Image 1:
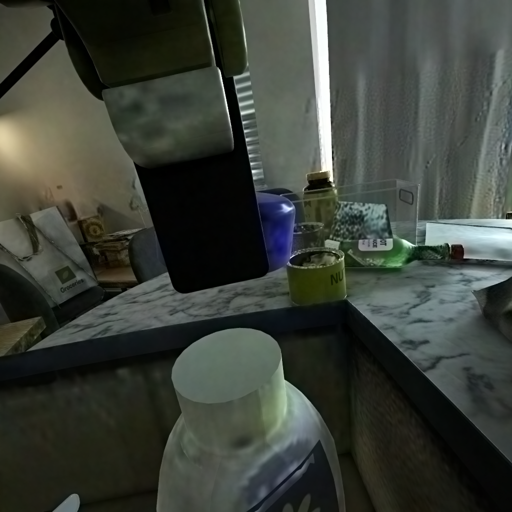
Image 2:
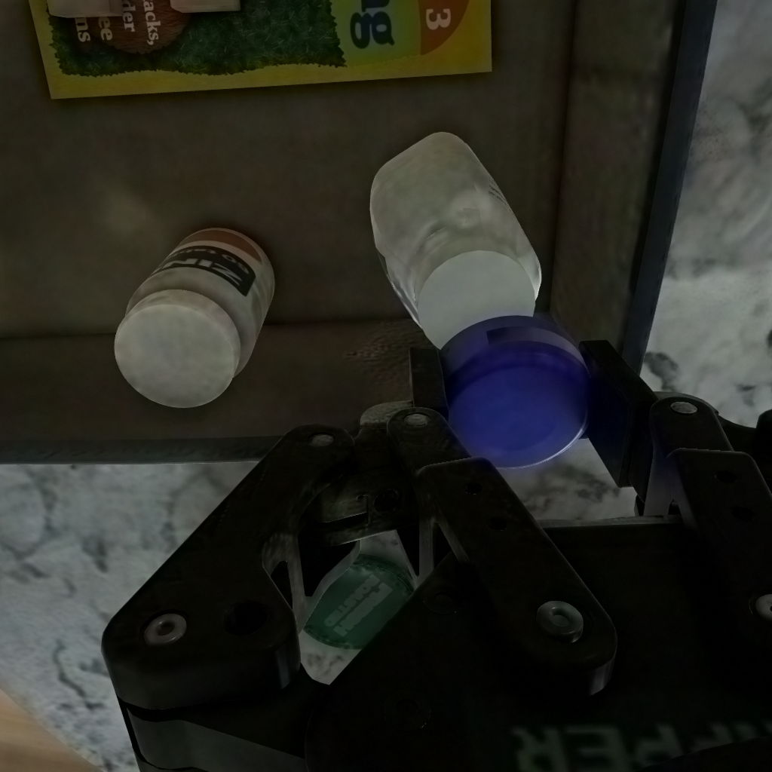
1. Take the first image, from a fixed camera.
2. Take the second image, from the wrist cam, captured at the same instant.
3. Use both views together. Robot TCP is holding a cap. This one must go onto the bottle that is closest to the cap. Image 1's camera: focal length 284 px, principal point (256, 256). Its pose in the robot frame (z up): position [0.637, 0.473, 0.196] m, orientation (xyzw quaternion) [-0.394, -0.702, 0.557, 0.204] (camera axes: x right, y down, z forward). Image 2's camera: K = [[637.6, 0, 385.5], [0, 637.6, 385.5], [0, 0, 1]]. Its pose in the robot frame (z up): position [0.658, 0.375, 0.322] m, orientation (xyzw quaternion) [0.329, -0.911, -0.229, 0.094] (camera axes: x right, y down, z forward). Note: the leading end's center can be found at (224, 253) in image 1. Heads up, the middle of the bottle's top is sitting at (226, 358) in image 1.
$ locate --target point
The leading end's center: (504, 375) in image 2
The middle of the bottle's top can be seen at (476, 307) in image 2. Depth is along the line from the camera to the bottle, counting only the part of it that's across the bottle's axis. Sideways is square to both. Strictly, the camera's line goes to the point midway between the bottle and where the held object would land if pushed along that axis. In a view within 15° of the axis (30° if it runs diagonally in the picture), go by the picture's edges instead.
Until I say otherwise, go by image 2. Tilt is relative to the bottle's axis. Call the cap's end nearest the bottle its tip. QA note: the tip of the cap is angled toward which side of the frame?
Right
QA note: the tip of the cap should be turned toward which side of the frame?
Left
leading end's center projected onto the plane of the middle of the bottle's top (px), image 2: (484, 324)
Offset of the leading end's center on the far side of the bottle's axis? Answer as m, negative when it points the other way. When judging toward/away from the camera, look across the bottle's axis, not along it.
0.006
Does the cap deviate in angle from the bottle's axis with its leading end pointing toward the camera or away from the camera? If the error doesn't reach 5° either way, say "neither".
toward
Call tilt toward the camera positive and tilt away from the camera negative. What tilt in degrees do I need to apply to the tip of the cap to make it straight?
-10°
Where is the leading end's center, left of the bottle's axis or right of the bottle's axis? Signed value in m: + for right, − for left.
0.000
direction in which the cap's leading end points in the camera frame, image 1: [-0.04, 0.95, 0.30]
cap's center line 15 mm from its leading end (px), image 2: (513, 413)
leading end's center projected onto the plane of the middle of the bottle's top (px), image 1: (243, 350)
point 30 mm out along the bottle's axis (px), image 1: (208, 274)
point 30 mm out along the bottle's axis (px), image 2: (492, 348)
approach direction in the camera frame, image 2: [-0.02, -0.48, 0.88]
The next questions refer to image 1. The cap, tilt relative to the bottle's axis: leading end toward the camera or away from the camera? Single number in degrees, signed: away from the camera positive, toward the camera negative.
2
